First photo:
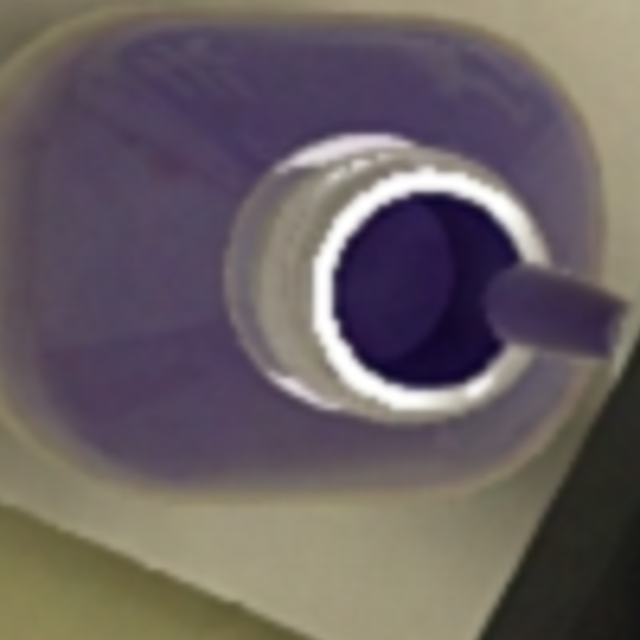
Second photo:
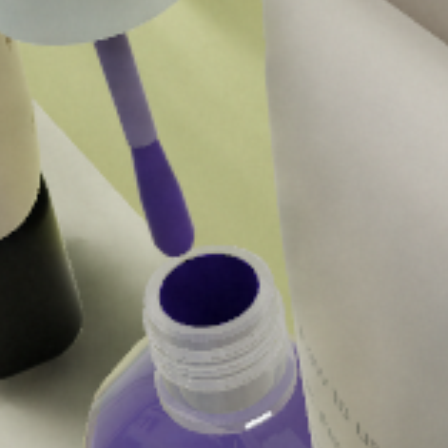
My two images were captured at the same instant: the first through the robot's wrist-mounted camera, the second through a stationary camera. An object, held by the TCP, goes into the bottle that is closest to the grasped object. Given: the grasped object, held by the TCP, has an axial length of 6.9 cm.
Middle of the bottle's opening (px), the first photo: (430, 290)
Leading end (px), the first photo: (513, 301)
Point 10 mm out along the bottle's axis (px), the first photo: (489, 306)
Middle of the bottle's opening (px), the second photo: (208, 288)
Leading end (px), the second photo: (177, 247)
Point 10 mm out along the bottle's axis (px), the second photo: (192, 212)
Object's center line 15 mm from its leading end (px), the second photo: (134, 114)
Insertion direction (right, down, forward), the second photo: [0.03, 0.72, 0.70]
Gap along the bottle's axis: 4.0 mm
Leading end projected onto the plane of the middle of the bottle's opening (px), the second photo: (184, 277)
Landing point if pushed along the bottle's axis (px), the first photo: (489, 295)

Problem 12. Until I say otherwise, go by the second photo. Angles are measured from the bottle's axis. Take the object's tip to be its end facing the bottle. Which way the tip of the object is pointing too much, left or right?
It points too much to the right.

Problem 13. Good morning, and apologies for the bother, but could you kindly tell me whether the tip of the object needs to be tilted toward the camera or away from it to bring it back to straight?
Away

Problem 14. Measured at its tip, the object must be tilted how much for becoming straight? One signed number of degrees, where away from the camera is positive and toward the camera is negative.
+8°

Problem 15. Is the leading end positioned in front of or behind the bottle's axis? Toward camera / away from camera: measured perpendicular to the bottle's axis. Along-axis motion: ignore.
Behind

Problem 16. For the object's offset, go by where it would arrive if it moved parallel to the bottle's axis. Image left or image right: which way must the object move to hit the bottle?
Image right

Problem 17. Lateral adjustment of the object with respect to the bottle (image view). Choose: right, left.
Right
